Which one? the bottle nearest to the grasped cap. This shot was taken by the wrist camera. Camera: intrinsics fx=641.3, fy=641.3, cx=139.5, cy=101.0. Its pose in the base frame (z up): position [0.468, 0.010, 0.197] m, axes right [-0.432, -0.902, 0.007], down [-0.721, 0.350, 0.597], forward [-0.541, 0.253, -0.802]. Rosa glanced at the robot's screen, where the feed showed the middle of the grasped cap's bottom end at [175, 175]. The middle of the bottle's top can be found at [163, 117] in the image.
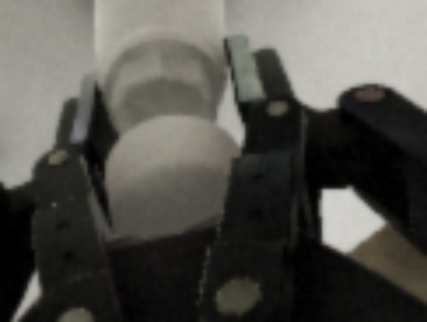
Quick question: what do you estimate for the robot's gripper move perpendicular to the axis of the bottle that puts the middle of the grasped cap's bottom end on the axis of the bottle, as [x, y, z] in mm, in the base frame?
[1.1, 1.6, 0.0]
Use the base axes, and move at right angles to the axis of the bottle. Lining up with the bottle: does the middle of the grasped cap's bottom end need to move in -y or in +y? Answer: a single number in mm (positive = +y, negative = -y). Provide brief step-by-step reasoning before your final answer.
Move right ≈ -1.9 mm, along [-0.36, -0.93, 0.00]
Move away from the camera ≈ -0.4 mm, along [-0.93, 0.36, 0.00]
y: -1.9 × -0.93 + -0.4 × 0.36 = 1.6 mm
Final answer: 1.6
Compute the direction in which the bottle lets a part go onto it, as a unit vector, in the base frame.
[0.00, 0.00, -1.00]
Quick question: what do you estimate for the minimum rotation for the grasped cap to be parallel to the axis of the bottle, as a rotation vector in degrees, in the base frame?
[-1, -3, 0]
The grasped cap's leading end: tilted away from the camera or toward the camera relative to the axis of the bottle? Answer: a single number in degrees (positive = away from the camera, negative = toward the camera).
3
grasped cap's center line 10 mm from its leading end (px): [177, 205]
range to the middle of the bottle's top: 16.5 cm
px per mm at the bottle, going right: 3.9
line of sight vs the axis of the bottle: 38°
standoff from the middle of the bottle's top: 21.4 mm
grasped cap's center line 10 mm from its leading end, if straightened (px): [177, 207]
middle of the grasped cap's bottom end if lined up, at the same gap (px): [167, 174]
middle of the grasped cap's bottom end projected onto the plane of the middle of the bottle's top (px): [171, 118]
